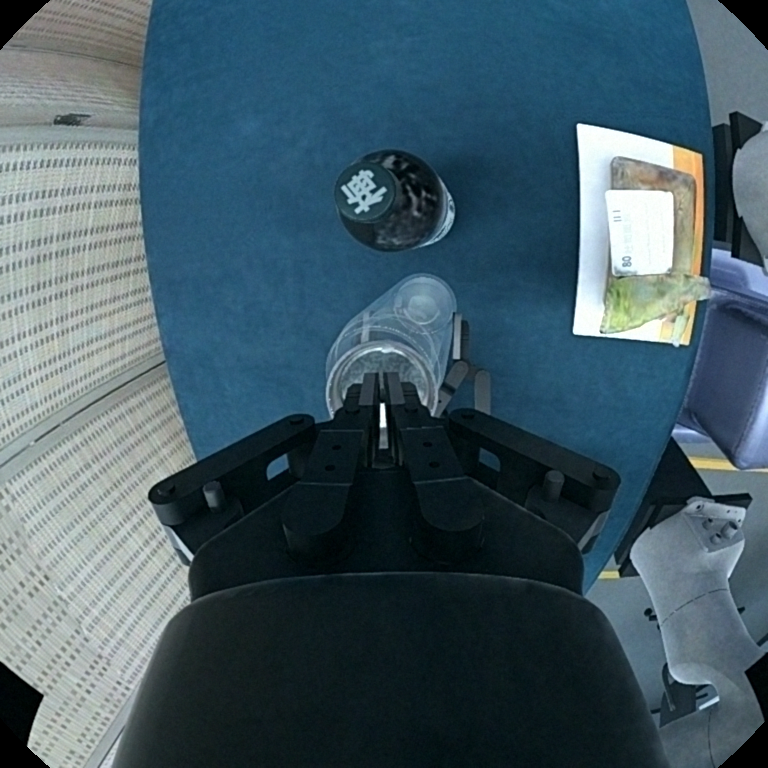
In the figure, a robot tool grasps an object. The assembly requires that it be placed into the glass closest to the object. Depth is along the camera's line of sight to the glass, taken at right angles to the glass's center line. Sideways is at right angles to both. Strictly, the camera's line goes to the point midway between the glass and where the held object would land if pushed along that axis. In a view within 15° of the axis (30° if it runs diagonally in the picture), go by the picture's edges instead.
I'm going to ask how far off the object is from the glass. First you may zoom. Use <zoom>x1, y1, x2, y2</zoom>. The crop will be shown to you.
<zoom>300, 270, 480, 450</zoom>
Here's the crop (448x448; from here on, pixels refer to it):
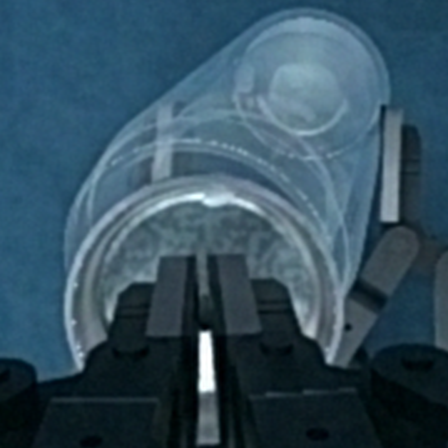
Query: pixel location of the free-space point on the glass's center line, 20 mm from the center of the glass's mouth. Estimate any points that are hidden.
(170, 314)
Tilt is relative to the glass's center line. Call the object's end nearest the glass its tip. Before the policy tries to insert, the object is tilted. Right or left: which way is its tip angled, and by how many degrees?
Left, 7 degrees
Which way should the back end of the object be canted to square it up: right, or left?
It should be canted left.
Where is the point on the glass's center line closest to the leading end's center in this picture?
(186, 289)
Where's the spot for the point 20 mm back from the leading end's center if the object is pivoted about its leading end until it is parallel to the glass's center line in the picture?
(177, 331)
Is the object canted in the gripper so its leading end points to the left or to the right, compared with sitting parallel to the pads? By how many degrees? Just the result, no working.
0°
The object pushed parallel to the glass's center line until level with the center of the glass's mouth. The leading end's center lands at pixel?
(213, 269)
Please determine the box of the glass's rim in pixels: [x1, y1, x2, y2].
[80, 150, 321, 381]
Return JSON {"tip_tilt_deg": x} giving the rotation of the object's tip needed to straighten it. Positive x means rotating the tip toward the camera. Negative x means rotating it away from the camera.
{"tip_tilt_deg": 17}
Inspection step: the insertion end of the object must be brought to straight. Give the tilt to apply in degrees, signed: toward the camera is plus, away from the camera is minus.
17°
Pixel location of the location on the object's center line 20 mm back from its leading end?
(204, 313)
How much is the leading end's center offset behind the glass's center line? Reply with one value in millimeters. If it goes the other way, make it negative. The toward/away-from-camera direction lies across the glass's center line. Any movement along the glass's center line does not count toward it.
-3
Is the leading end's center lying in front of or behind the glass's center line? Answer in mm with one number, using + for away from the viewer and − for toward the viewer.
-3
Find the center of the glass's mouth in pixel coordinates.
(196, 272)
